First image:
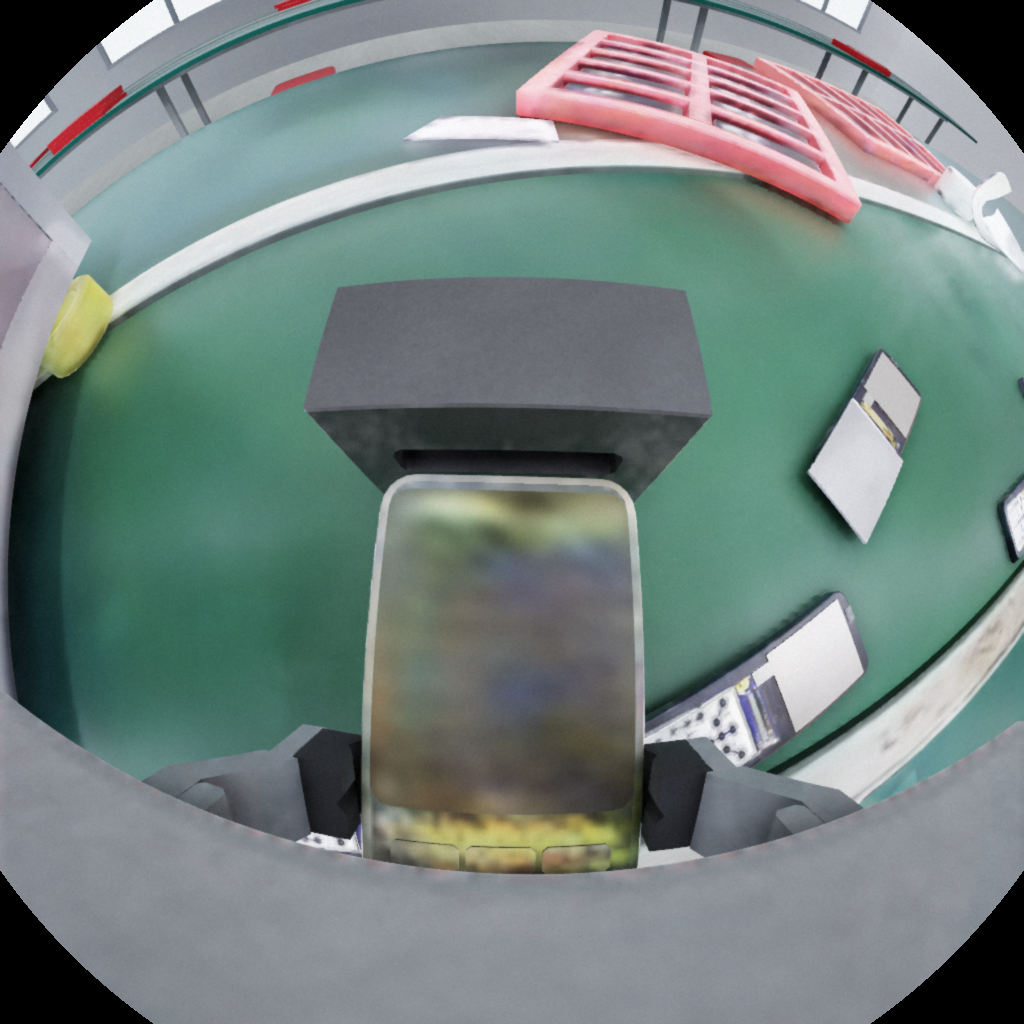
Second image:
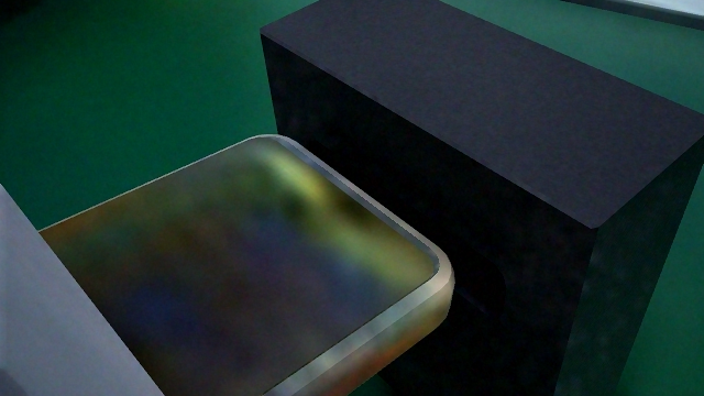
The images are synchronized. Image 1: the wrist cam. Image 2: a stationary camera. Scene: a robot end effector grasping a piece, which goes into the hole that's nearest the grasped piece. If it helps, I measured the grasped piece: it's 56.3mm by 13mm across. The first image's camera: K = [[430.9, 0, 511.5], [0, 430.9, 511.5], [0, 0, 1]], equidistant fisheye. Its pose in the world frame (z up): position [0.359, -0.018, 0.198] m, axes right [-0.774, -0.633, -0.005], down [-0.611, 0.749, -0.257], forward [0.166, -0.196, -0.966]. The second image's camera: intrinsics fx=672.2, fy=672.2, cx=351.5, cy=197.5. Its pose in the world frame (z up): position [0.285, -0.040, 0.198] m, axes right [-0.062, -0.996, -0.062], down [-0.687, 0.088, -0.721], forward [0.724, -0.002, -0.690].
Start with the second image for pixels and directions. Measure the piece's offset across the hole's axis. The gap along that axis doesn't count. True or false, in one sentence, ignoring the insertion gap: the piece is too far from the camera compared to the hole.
False, it is not too far from the camera.
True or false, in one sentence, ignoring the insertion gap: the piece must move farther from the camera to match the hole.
True, it must move farther from the camera.
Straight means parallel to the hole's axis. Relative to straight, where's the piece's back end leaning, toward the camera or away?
It's leaning toward the camera.
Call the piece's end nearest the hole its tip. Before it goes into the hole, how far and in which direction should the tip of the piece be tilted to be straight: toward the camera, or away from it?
5° toward the camera
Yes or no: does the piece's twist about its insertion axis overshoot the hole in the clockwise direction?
Yes
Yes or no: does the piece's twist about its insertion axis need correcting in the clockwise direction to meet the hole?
No
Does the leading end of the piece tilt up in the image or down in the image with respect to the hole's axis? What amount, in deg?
down, 4°
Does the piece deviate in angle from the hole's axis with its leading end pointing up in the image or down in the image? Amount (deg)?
down, 4°
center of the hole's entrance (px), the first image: (507, 462)
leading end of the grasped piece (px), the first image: (508, 482)
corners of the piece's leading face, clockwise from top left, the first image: (396, 469), (621, 475), (609, 495), (406, 490)
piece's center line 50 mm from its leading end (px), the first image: (503, 711)
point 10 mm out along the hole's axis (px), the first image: (506, 499)
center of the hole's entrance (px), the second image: (396, 222)
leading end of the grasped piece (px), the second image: (363, 208)
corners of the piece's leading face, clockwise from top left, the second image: (285, 128), (461, 257), (453, 300), (287, 170)
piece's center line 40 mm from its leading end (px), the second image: (185, 309)
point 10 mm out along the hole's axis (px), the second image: (361, 246)
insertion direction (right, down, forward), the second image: [0.75, -0.49, 0.45]
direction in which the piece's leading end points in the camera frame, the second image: [0.75, -0.41, 0.52]
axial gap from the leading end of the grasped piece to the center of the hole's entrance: 9.5 mm
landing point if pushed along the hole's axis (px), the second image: (397, 185)
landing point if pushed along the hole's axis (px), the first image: (509, 444)
